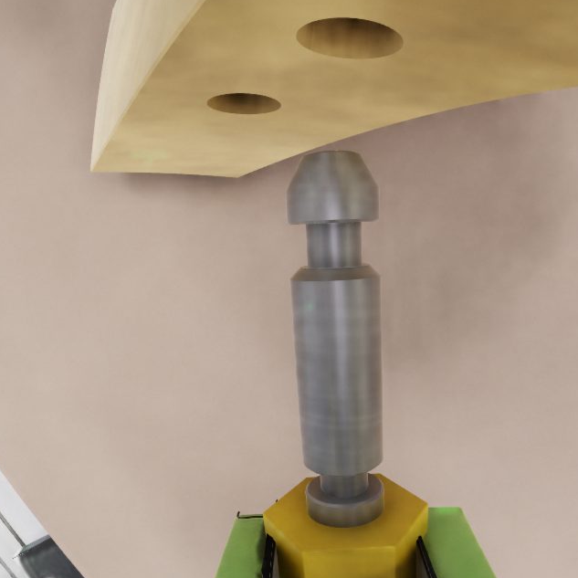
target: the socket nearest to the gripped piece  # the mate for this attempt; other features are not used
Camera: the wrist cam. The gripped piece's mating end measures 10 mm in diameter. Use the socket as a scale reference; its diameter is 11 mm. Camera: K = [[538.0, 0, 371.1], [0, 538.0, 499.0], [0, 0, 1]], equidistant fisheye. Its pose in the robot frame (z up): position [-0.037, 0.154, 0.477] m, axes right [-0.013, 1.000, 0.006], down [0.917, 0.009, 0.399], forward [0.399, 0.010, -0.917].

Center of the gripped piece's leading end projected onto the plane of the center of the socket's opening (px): (342, 49)
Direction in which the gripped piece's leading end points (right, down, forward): [-0.02, -0.87, -0.49]
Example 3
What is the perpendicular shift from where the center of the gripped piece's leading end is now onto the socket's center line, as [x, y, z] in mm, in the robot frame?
[0.1, 0.9, 2.8]
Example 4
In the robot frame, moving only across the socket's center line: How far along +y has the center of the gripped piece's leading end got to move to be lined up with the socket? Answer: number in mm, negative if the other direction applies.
+1
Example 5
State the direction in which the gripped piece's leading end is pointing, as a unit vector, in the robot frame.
[-0.99, -0.03, 0.10]
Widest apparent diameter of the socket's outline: 108 px
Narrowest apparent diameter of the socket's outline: 41 px
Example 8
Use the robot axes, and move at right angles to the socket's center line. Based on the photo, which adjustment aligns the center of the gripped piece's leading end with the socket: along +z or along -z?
+z
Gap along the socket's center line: 13 mm
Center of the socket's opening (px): (349, 39)
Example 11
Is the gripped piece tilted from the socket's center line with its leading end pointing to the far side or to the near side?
Near side
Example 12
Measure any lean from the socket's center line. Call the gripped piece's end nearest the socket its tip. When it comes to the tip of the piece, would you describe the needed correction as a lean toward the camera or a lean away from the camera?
Away
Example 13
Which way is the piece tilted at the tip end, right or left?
Left
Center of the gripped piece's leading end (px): (331, 153)
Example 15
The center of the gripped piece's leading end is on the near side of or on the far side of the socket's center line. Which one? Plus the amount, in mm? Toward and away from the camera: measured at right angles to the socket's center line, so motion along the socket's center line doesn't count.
3 mm to the far side
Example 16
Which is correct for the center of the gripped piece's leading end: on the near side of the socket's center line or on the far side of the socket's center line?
Far side
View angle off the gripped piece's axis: 82°
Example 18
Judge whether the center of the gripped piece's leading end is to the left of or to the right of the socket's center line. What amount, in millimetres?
1 mm left
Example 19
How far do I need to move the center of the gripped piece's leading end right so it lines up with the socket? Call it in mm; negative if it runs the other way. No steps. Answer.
+1
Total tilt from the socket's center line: 8°
